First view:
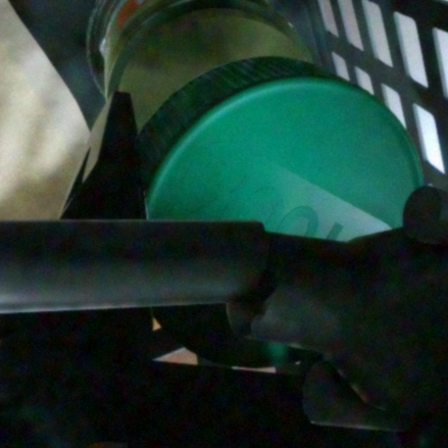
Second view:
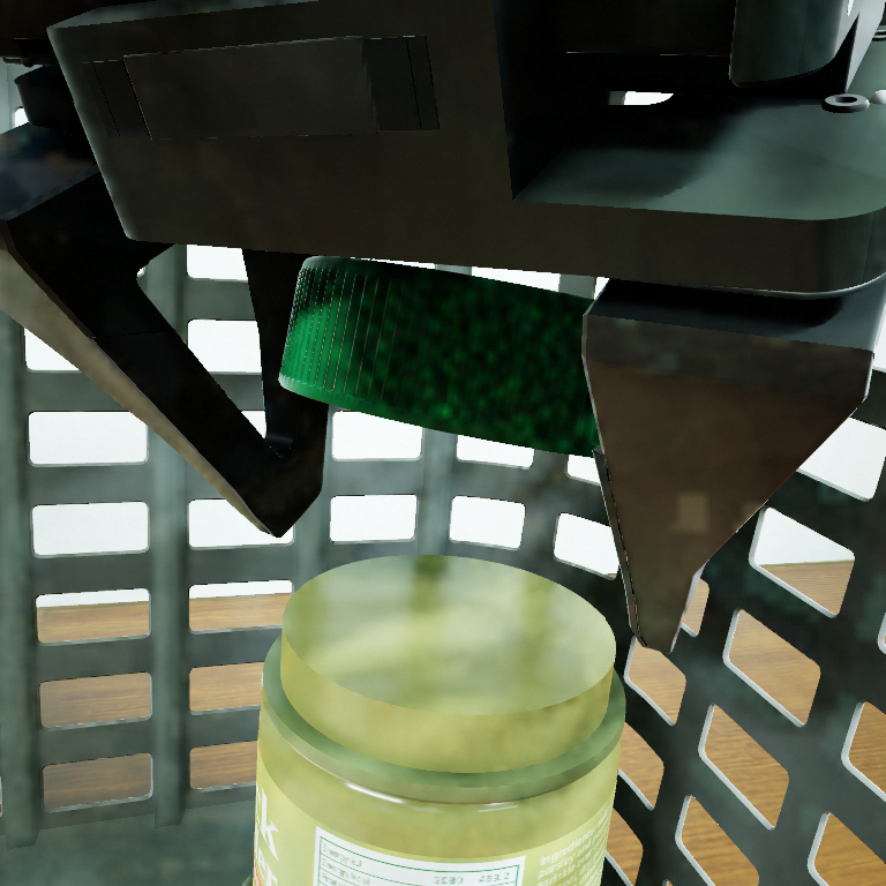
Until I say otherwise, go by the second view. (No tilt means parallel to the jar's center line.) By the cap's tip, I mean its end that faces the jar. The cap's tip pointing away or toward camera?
toward
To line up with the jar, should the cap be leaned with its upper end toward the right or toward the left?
Its upper end should be leaned toward the left.
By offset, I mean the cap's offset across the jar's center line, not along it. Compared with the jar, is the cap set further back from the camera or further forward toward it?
Further forward
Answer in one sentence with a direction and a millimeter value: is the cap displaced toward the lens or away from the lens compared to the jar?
It is displaced 4 mm toward the lens.
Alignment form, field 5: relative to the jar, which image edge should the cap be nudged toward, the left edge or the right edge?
Left edge
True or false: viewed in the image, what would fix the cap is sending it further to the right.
False
